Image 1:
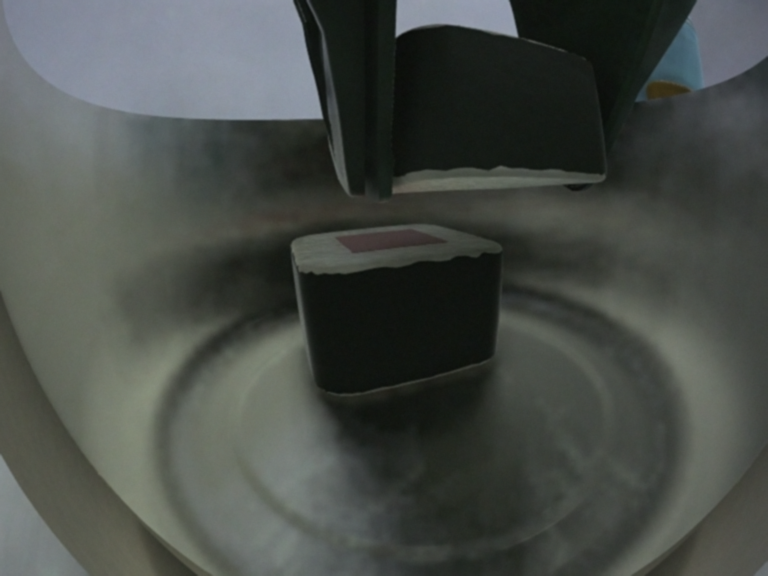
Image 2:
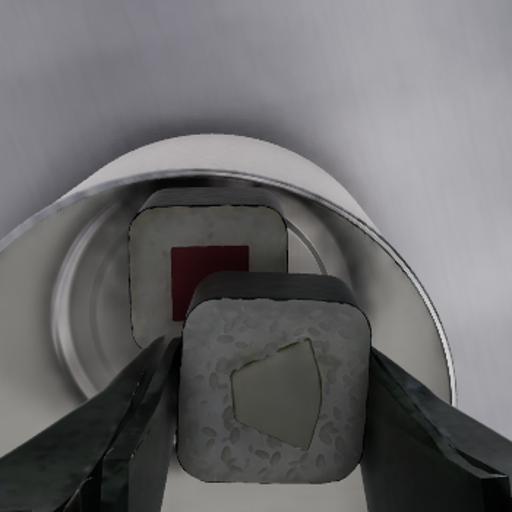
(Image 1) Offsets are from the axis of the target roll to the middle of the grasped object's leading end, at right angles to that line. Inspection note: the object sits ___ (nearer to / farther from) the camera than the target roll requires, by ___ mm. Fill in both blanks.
Nearer to, 5.7 mm
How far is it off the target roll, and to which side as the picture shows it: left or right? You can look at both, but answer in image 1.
20.7 mm to the right
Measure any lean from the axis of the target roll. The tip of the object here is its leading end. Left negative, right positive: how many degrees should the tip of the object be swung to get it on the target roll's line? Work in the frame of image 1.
-3°
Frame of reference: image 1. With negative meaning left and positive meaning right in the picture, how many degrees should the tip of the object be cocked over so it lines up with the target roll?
-3°
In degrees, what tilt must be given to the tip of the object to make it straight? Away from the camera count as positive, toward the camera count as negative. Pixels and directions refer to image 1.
+5°
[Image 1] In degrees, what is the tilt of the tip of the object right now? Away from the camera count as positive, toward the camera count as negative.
-5°
